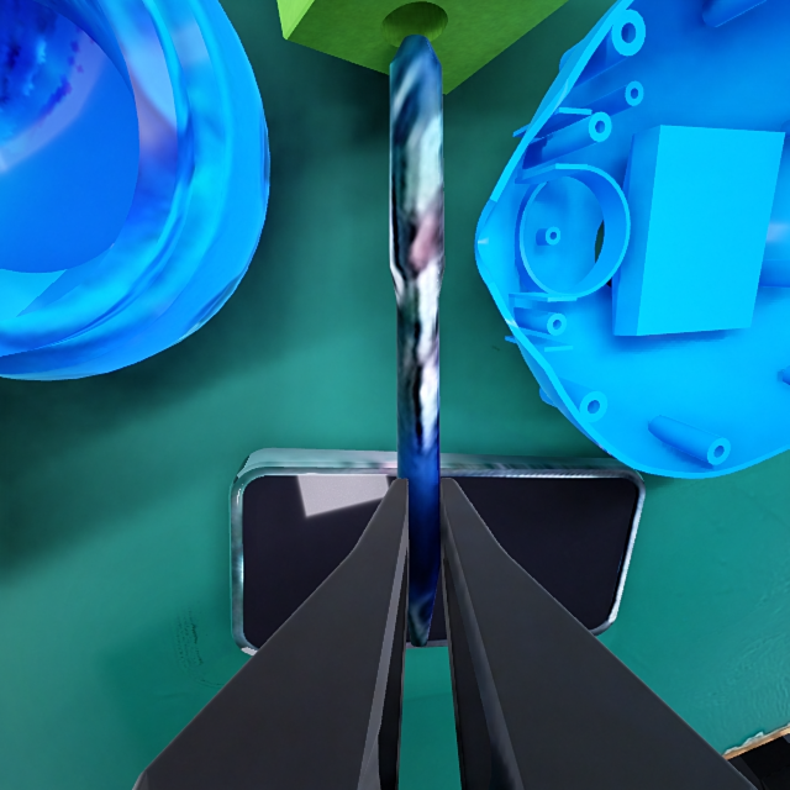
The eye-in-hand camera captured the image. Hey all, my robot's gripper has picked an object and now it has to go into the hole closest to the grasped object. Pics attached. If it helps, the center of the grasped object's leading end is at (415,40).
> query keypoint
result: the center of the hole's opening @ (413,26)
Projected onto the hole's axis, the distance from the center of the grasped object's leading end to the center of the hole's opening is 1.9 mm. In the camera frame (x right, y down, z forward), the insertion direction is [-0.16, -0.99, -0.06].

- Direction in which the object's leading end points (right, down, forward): [-0.01, -1.00, -0.08]
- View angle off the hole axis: 56°
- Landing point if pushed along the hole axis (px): (414,32)

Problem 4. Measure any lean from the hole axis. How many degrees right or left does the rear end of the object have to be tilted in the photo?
9° right.

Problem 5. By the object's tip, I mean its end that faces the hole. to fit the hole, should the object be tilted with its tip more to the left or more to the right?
left

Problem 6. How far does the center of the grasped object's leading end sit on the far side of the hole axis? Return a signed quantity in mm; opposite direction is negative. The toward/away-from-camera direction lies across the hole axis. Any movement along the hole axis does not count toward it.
1.9

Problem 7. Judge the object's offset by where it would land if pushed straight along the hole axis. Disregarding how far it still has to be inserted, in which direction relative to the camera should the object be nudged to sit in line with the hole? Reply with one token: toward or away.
toward
